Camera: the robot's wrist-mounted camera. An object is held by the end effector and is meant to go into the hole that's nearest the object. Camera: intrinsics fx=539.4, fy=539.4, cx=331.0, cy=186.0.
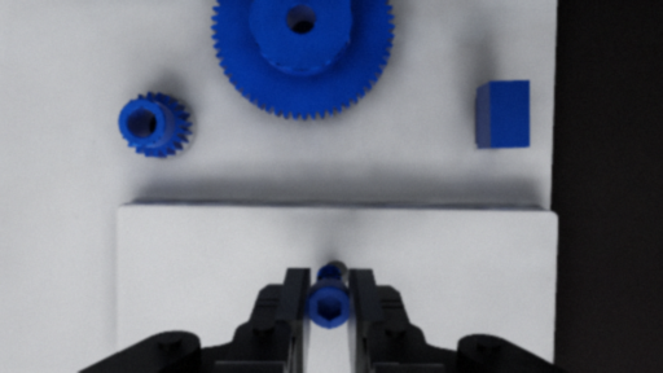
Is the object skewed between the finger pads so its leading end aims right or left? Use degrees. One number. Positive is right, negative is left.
0
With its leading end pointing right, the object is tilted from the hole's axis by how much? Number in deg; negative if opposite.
-1
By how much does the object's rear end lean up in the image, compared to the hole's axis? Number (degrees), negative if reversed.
-7
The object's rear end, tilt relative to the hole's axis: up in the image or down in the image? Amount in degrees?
Down, 7°
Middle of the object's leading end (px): (328, 276)
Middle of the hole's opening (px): (335, 274)
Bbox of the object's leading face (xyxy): [316, 264, 341, 287]
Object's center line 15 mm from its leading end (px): (329, 291)
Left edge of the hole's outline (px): (322, 274)
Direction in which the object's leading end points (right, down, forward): [-0.01, -0.16, 0.99]
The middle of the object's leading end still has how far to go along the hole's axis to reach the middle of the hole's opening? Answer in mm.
Can't tell exactly from nearly end-on: about 0 to 11 mm. A look from the side would help.
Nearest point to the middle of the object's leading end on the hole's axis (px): (336, 275)
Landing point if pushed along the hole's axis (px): (329, 274)
